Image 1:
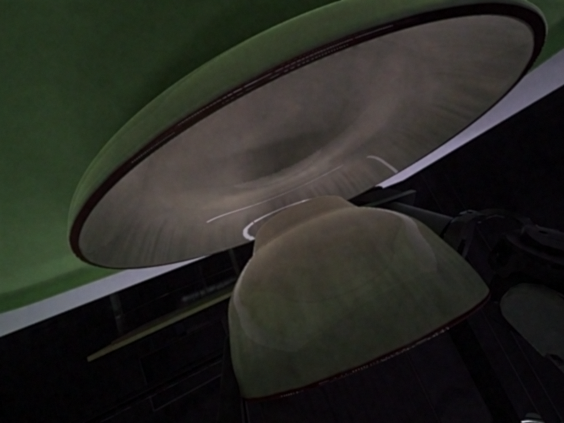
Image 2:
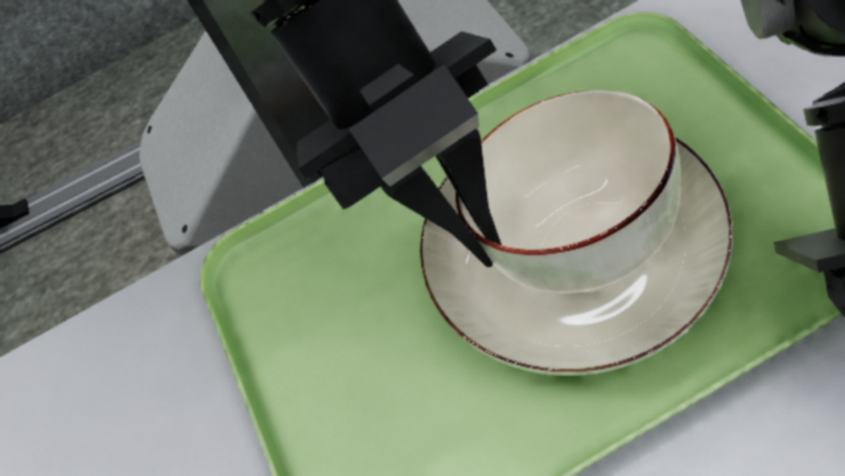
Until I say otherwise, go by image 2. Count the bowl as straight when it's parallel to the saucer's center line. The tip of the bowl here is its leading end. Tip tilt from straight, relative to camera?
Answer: 11° toward the camera.
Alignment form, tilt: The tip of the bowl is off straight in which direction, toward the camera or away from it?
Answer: The tip is off straight by 11° toward the camera.
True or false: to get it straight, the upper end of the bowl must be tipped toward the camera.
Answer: True
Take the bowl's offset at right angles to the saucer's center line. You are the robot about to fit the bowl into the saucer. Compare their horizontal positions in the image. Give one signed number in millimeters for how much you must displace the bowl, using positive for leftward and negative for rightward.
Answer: +12.4 mm
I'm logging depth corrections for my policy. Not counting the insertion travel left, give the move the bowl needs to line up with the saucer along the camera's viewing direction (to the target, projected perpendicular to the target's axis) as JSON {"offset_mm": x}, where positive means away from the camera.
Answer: {"offset_mm": 22.4}
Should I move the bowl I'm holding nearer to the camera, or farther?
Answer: I should move it farther.
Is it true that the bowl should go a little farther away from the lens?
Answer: Yes
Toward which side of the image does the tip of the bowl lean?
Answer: Right
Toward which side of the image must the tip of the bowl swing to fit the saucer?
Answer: Left
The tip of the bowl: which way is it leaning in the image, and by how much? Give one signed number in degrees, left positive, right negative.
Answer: -9°
